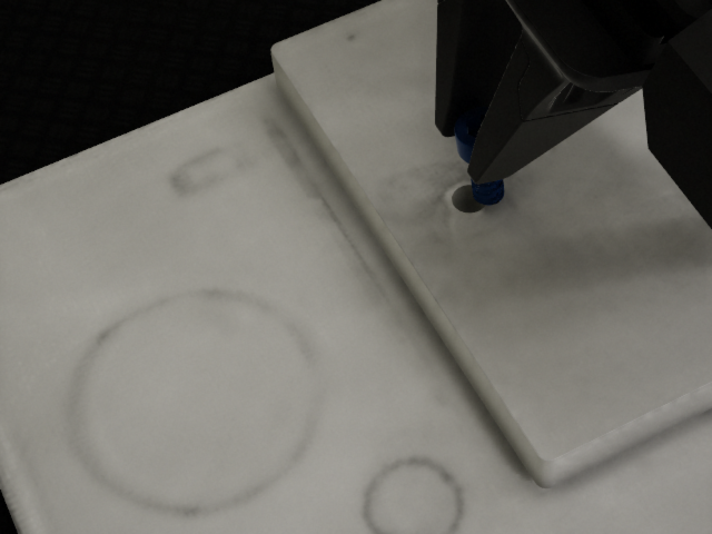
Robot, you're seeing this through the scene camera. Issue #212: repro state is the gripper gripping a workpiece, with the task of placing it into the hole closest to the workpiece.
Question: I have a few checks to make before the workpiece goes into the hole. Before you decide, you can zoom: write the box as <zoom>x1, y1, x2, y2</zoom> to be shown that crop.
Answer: <zoom>420, 140, 550, 270</zoom>
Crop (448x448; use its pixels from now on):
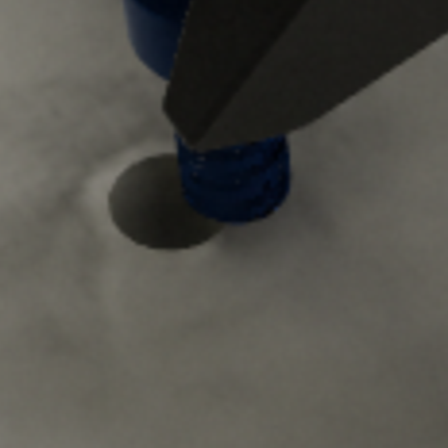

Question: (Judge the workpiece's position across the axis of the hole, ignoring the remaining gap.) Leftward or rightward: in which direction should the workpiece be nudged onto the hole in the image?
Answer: Leftward

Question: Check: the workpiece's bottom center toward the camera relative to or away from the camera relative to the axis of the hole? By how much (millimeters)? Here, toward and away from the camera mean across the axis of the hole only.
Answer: away, 0.4 mm
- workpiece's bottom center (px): [236, 183]
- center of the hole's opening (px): [170, 200]
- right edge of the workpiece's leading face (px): [293, 180]
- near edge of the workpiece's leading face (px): [237, 229]
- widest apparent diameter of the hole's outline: 121 px
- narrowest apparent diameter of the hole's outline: 93 px
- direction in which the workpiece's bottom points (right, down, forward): [0.14, 0.53, 0.84]
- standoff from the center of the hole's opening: 1.4 mm
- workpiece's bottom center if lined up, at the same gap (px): [170, 188]
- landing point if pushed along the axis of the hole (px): [236, 195]
